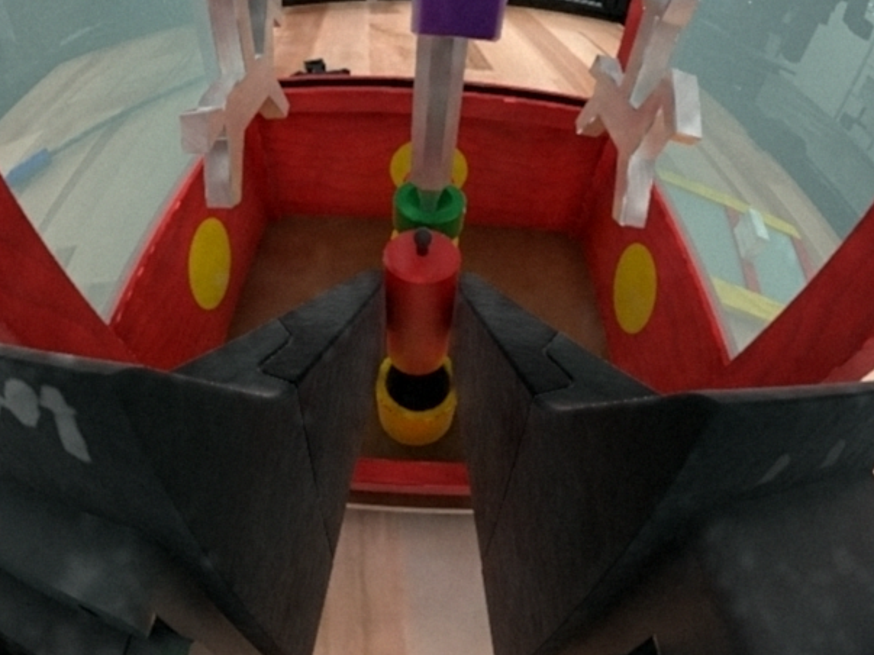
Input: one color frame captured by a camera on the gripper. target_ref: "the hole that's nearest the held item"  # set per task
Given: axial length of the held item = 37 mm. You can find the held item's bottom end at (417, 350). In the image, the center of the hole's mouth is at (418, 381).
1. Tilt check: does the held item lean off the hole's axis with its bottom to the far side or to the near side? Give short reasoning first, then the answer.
If it were straight, the held item would be seen about 31° from end-on
It's seen about 34° from end-on
Its top leans 34 - 31 = 3° to the far side, so its bottom points to the near side
Answer: Near side
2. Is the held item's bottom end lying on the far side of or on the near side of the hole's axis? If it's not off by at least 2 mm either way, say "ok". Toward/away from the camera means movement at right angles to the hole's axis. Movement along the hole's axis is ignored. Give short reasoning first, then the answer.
Bottom at (417, 350), hole at (418, 381)
Gap along the axis ≈ 3.2 mm
Pushed straight in, it lands at (416, 357)
Its miss has a component of 24.0 px to the far side
Scale that way ≈ 3.66 px/mm
Offset = 24.0 / 3.66 = 6.6 mm
Answer: Far side
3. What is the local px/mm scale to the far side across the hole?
3.8
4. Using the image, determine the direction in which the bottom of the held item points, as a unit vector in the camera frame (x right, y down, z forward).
[-0.05, 0.62, 0.78]
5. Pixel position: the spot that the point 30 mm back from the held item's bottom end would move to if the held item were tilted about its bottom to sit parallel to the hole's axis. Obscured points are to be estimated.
(423, 266)
